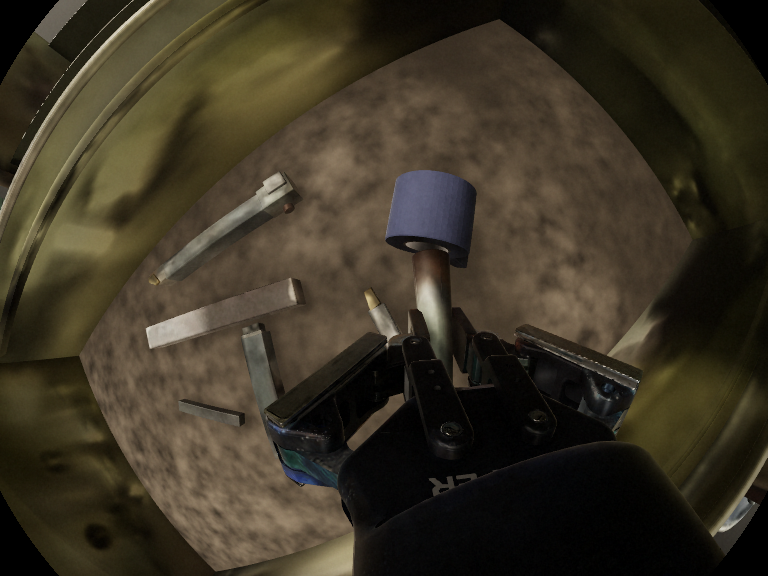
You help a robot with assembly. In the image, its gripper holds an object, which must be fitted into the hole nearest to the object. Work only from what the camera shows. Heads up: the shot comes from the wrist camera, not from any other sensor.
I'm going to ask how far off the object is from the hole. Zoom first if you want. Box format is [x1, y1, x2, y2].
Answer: [330, 210, 530, 410]
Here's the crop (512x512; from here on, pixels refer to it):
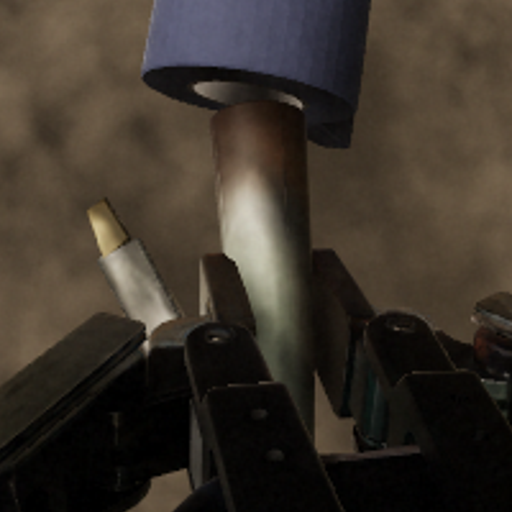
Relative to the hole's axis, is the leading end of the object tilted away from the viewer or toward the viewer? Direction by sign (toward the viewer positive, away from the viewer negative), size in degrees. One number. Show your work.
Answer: If it were straight, the object would be seen about 79° from end-on
It's seen about 66° from end-on
Its rear end leans 79 - 66 = 13° toward the viewer, so its leading end points away from the viewer
Answer: -13
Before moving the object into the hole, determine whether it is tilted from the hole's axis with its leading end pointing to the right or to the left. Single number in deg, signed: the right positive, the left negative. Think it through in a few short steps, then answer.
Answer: Leading end at [257, 120]
50 mm back along its center line: [272, 336]
If it were straight, that would be at [219, 334]
The difference has a component of 49.6 px to the right
At about 4.51 px/mm, that's 49.6 / 4.51 = 11.0 mm
Its rear end leans asin(11.0 / 50) = 13° that way, so its leading end points to the left
Answer: -13
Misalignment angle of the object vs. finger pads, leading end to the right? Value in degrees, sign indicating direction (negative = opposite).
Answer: +1
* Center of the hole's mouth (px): [248, 97]
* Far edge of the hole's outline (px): [246, 108]
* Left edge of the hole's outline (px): [193, 88]
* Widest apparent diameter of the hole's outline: 111 px
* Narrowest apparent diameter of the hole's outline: 24 px
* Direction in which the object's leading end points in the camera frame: [-0.02, -0.95, 0.32]
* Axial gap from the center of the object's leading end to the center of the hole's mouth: 4.5 mm
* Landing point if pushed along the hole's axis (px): [260, 101]
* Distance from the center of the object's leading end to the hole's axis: 4.0 mm
